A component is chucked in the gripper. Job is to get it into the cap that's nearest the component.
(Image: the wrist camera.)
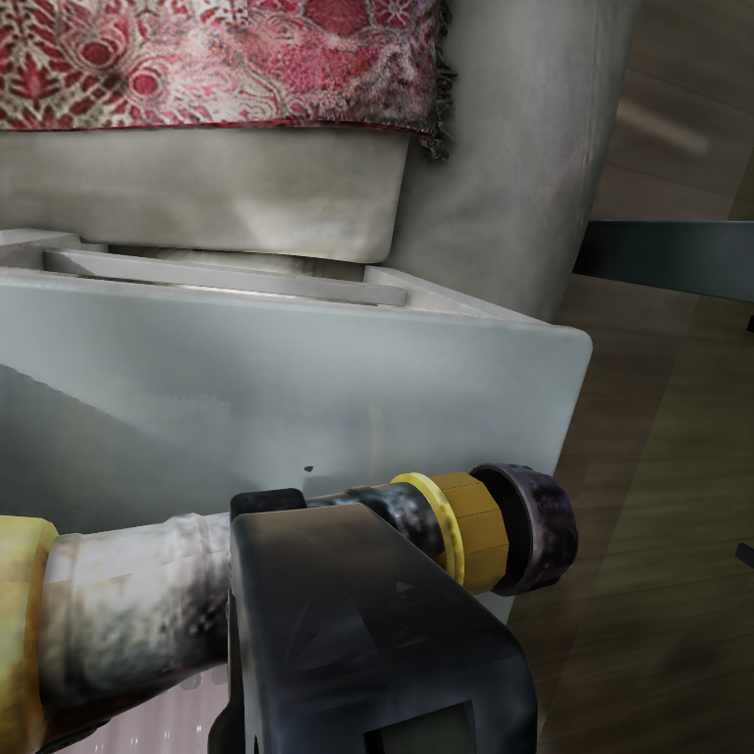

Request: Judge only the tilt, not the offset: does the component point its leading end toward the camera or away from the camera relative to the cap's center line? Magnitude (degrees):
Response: Away, 4°
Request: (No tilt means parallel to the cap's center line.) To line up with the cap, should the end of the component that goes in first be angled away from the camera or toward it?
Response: toward
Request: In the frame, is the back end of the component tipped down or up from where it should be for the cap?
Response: down
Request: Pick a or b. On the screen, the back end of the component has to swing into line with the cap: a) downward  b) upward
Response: b
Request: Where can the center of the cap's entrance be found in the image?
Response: (490, 527)
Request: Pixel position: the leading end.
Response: (467, 529)
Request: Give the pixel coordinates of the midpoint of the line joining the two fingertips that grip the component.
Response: (262, 555)
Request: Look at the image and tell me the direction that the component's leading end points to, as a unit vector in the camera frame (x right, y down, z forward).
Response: [0.88, -0.02, 0.47]
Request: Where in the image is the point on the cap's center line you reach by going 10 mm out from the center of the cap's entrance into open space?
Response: (469, 528)
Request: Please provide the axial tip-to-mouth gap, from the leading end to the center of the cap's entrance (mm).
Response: 11.6 mm
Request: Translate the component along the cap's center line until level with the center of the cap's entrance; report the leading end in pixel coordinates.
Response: (491, 527)
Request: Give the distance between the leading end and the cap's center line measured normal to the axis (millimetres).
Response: 0.7 mm
